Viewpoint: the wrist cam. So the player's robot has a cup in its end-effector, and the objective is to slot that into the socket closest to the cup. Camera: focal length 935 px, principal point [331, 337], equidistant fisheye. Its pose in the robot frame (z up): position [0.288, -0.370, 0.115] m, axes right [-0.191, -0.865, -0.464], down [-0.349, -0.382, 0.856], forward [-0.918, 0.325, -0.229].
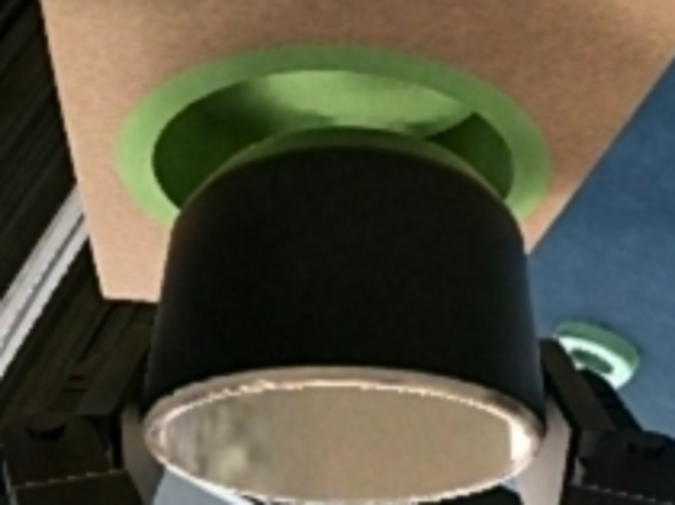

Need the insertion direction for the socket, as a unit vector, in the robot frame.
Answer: [0.00, 0.44, -0.90]
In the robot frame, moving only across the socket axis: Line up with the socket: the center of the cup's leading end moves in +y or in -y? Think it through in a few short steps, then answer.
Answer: Move right ≈ -2.7 mm, along [-0.20, -0.88, -0.43]
Move away from the camera ≈ 0.6 mm, along [-0.98, 0.18, 0.09]
y: -2.7 × -0.88 + 0.6 × 0.18 = 2.5 mm
Final answer: +y
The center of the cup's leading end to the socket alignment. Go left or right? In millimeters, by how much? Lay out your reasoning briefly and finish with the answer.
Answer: Leading end at [347, 212], socket at [332, 179]
Gap along the axis ≈ 6.6 mm
Pushed straight in, it lands at [348, 178]
Its miss has a component of 16.2 px right
Scale that way ≈ 5.95 px/mm
Offset = 16.2 / 5.95 = 2.7 mm
Final answer: left, 2.7 mm
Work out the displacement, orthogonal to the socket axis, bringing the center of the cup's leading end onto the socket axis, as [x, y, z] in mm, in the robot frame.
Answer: [0.0, 2.5, 1.2]
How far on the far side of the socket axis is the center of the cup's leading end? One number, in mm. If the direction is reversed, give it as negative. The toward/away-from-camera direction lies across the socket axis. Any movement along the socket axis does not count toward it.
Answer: -0.6
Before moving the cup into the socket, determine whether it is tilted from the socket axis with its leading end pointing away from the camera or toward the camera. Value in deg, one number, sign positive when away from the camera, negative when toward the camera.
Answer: 5
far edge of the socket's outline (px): [331, 256]
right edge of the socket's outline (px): [511, 187]
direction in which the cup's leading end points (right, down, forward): [0.03, -0.90, 0.43]
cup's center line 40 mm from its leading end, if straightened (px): [339, 450]
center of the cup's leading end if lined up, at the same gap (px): [331, 213]
